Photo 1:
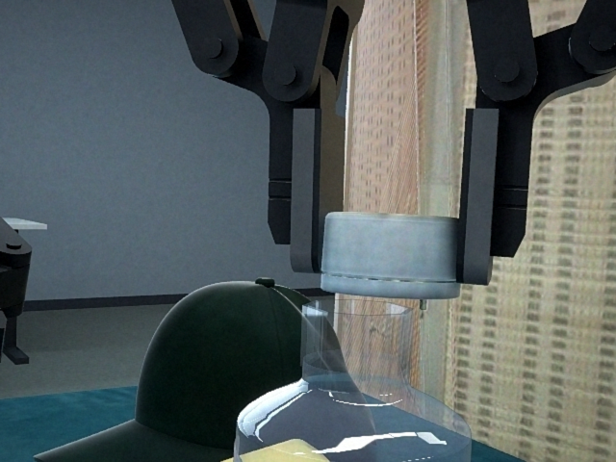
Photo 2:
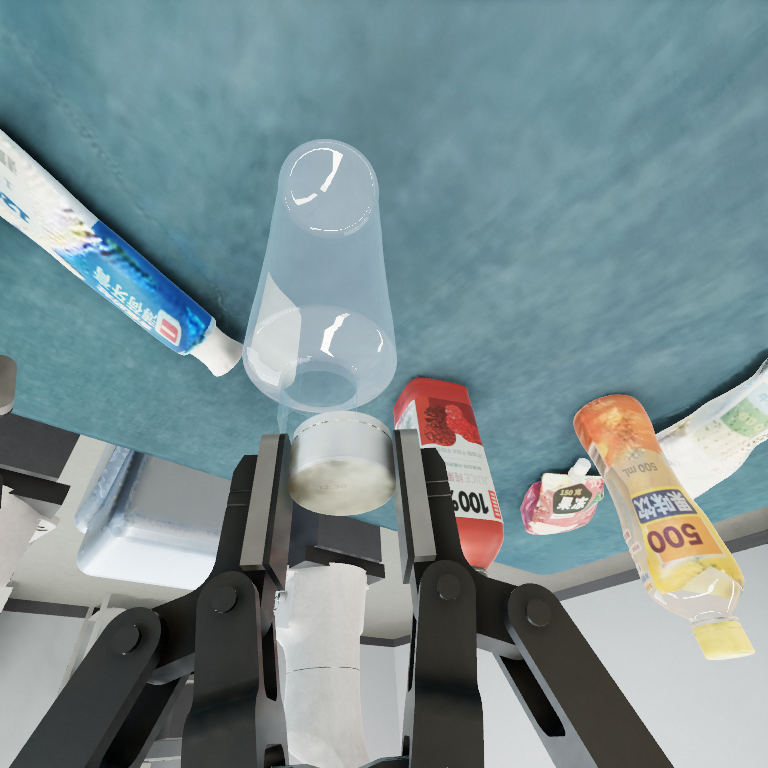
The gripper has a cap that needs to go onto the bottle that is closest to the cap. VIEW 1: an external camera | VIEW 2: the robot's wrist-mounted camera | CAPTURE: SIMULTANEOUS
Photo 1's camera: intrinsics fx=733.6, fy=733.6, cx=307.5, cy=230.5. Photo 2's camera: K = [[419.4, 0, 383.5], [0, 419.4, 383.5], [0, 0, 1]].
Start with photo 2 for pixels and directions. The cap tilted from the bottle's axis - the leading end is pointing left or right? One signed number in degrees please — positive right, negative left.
0
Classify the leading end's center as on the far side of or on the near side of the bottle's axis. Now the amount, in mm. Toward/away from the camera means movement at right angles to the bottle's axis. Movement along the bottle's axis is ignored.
2.0 mm to the far side
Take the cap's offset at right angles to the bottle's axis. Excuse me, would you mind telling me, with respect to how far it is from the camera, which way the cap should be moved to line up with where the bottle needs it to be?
Nearer the camera
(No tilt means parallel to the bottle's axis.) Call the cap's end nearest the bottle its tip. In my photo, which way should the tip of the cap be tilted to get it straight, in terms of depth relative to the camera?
Toward the camera
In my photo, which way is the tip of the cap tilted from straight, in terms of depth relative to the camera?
Away from the camera
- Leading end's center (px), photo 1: (389, 292)
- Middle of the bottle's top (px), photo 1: (358, 306)
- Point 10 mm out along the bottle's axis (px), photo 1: (360, 264)
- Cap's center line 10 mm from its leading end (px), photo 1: (391, 248)
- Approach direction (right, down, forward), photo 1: [-0.04, 1.00, 0.05]
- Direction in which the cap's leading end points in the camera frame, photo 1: [-0.05, 1.00, 0.00]
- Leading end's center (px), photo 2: (343, 442)
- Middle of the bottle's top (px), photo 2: (318, 427)
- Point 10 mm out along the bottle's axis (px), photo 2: (316, 454)
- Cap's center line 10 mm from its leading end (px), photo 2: (342, 469)
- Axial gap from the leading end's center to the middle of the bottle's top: 4.2 mm
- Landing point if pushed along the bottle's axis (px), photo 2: (343, 431)
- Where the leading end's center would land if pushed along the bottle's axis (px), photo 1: (388, 311)
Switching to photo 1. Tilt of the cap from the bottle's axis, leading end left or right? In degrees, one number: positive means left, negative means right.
0
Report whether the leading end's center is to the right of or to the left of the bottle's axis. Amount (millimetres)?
7.0 mm right
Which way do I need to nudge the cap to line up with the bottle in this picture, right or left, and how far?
Left, 7.0 mm
